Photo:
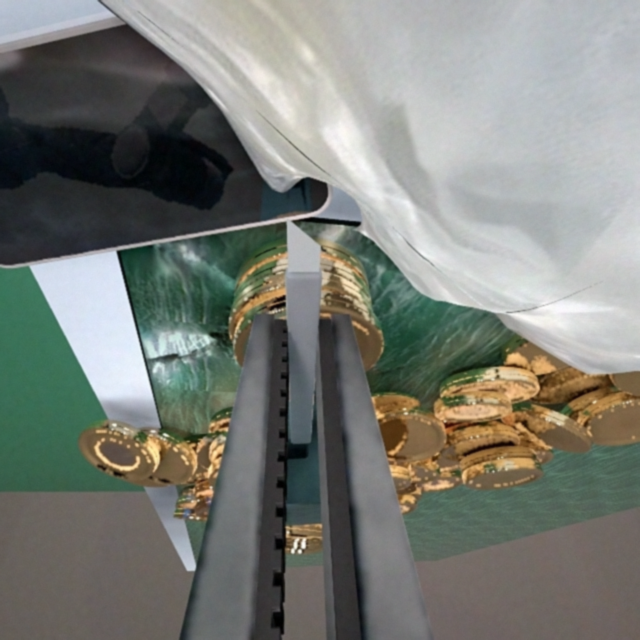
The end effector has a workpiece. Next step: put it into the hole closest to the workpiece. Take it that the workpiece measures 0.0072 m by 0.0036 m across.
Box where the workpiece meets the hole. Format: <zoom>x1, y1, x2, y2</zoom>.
<zoom>250, 380, 350, 480</zoom>
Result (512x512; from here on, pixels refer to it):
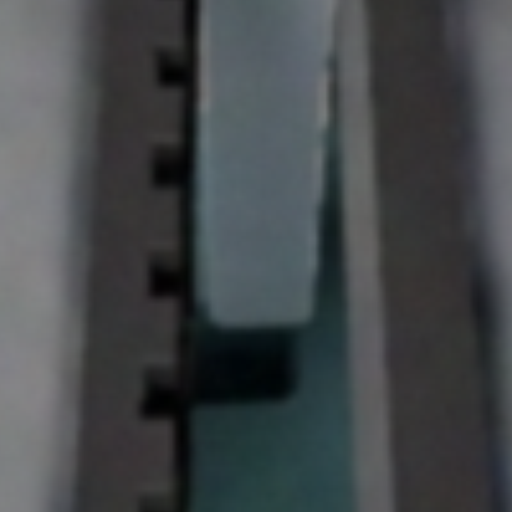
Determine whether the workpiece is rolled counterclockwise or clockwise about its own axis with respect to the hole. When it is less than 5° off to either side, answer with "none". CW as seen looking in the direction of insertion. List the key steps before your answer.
Across its leading end, its midline runs from [209, 307] to [311, 303]
Matched to the hole, that would run from [209, 308] to [311, 303]
So it's rolled about 1° clockwise
Answer: none
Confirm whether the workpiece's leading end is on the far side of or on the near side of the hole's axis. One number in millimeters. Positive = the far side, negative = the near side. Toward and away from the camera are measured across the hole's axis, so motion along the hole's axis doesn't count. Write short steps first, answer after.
Leading end at [260, 305], hole at [224, 352]
Gap along the axis ≈ 3.6 mm
Pushed straight in, it lands at [260, 323]
Its miss has a component of 28.0 px to the far side
Scale that way ≈ 13.8 px/mm
Offset = 28.0 / 13.8 = 2.0 mm
Answer: +2.0
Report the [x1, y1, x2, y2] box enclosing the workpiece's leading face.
[209, 280, 311, 331]
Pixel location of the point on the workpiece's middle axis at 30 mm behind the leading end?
[263, 105]
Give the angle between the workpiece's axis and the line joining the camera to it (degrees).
22°
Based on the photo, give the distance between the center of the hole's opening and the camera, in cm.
14.6 cm
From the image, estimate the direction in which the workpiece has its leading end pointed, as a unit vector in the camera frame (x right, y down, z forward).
[-0.05, 0.64, 0.77]
